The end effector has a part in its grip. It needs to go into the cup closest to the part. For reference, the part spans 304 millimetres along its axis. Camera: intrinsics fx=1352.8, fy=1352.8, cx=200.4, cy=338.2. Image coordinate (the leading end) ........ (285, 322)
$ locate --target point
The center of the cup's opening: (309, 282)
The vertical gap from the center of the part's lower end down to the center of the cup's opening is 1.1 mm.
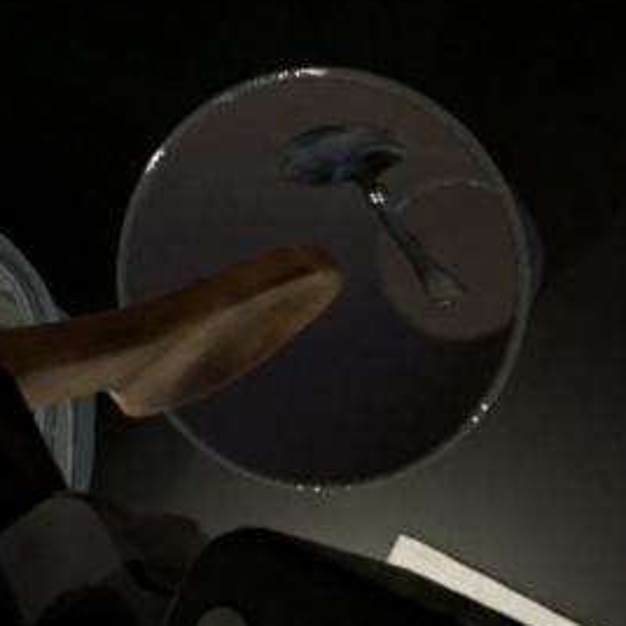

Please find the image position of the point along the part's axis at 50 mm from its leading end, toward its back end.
(220, 338)
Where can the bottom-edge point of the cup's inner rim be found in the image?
(349, 485)
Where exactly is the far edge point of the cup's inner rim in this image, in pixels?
(125, 320)
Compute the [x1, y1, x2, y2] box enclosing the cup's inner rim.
[122, 74, 518, 483]
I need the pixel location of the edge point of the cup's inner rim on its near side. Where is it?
(515, 240)
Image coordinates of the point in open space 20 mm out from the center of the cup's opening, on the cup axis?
(281, 286)
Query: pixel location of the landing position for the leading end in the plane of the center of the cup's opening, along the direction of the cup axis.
(287, 322)
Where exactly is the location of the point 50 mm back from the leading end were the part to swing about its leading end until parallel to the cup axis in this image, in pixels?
(205, 341)
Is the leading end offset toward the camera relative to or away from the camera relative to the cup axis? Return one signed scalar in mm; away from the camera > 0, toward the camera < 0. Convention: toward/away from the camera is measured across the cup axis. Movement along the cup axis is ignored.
7.0
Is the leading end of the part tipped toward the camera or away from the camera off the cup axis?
Away
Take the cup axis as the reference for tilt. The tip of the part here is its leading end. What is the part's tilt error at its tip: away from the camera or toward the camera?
The tip is off by 4° away from the camera.
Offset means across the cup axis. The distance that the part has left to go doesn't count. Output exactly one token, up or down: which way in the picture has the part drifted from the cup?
down
